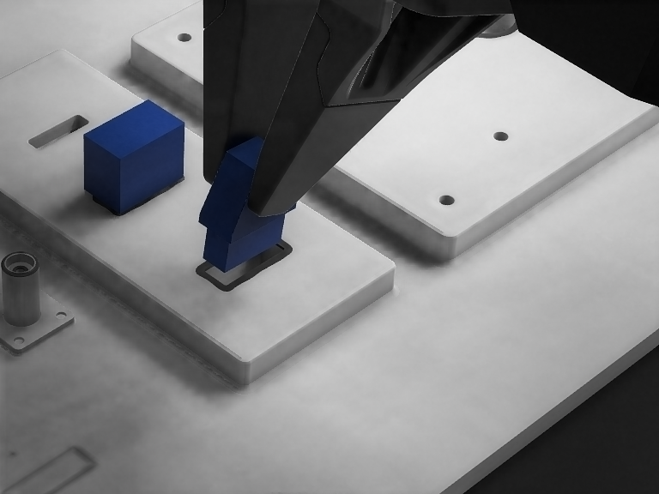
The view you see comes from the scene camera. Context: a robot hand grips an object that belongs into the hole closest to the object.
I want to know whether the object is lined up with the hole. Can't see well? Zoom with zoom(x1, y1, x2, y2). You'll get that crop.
zoom(90, 110, 430, 450)
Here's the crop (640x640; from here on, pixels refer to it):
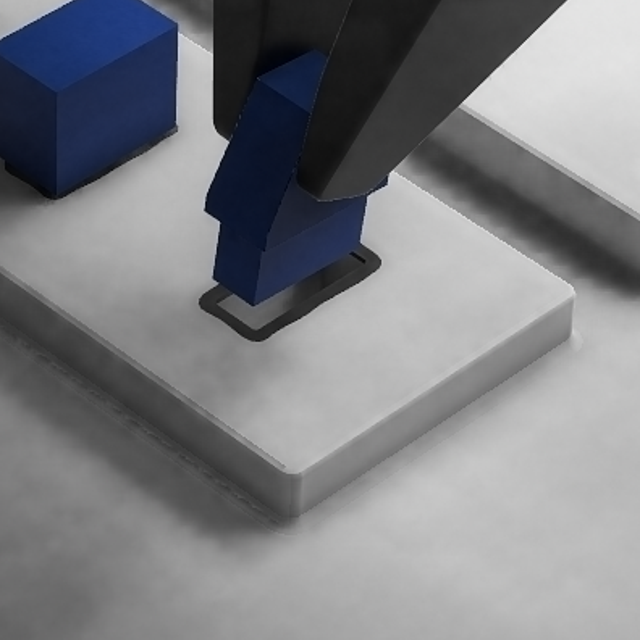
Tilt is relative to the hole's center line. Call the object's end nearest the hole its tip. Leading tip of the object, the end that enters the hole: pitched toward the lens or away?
Toward the lens
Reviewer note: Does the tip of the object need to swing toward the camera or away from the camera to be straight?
The tip needs to swing 2.1° away from the camera.
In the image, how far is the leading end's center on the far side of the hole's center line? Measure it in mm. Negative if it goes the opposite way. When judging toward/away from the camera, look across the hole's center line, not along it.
-9.7
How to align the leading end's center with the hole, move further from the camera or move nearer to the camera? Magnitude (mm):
Further, 9.7 mm
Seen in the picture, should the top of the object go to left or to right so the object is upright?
left
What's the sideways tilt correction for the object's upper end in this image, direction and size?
Left, 4.8°
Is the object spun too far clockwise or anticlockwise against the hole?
anticlockwise
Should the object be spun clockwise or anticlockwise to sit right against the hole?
clockwise
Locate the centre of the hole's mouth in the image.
[291, 281]
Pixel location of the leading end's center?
[286, 262]
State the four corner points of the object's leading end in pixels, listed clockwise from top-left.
[211, 278], [318, 219], [359, 247], [253, 307]
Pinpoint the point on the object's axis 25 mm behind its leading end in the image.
[313, 92]
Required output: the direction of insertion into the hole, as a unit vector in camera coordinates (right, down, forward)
[-0.06, 0.77, 0.64]
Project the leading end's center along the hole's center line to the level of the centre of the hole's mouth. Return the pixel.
[282, 333]
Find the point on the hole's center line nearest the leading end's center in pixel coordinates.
[294, 211]
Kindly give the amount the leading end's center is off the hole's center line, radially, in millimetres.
9.7 mm
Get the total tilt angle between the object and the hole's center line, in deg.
5.3°
